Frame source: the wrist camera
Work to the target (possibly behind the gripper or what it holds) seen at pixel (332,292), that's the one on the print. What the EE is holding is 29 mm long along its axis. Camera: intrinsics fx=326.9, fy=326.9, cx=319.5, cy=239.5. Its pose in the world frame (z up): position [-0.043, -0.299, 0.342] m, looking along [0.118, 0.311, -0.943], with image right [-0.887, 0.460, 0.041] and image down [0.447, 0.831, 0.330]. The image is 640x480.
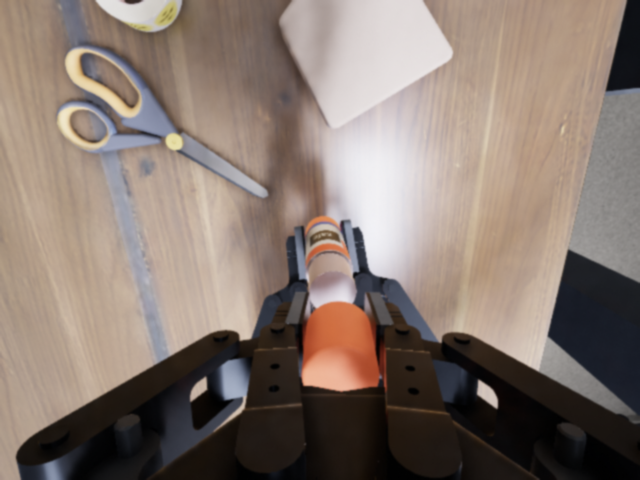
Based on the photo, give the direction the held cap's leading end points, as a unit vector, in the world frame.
[-0.06, 0.04, -1.00]
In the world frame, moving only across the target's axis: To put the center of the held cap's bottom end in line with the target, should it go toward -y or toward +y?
-y
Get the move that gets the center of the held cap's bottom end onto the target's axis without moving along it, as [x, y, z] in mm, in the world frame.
[-0.8, -2.0, 0.0]
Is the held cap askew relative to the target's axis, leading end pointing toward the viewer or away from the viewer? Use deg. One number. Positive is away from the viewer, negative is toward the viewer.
1
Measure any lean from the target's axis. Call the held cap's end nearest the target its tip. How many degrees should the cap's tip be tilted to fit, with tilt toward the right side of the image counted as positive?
-4°
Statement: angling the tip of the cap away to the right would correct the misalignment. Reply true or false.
false
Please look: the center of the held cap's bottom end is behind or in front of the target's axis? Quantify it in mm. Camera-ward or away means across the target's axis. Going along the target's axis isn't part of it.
2.2 mm behind
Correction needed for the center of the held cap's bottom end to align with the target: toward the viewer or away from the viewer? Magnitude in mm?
2.2 mm toward
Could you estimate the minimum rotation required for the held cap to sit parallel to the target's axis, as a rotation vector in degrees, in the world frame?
[-2, -3, 0]
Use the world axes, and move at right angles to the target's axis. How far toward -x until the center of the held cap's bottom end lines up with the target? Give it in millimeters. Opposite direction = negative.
0.8
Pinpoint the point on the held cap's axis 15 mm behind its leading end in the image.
(339, 352)
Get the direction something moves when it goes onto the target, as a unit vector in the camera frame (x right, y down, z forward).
[-0.04, -0.33, 0.94]
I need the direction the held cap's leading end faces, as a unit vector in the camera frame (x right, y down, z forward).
[0.03, -0.32, 0.95]
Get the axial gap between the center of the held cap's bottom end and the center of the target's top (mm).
27.8
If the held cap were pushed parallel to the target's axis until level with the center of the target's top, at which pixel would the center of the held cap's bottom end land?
(333, 296)
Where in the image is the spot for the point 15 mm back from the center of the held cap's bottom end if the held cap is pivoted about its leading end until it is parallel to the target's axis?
(342, 352)
